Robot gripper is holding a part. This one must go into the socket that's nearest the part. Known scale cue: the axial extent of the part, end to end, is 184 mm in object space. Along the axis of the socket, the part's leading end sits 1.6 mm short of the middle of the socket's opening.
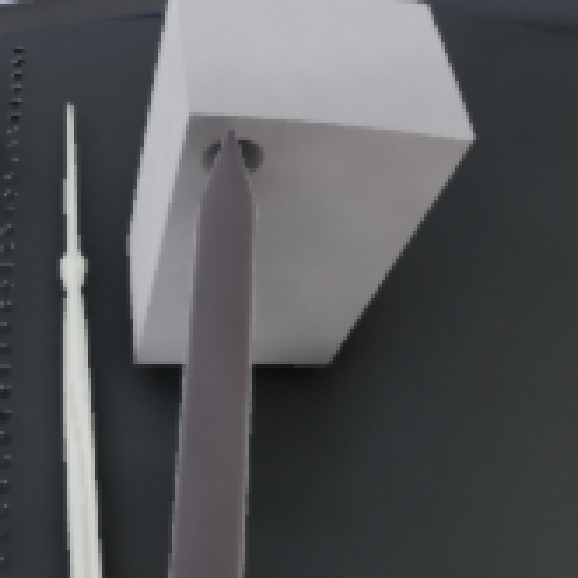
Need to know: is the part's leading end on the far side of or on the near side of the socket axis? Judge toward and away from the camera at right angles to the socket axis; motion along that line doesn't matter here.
Near side
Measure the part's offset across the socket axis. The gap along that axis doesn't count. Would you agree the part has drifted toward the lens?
Yes
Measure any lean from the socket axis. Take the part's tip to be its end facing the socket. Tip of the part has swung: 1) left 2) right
2
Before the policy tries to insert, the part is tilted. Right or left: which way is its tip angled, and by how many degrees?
Right, 8 degrees
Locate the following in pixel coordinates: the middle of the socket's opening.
[232, 158]
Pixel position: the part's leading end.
[230, 130]
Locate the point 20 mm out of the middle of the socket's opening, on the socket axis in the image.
[246, 263]
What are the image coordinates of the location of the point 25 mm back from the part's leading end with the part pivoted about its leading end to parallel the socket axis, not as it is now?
[249, 269]
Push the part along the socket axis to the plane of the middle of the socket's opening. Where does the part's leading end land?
[229, 122]
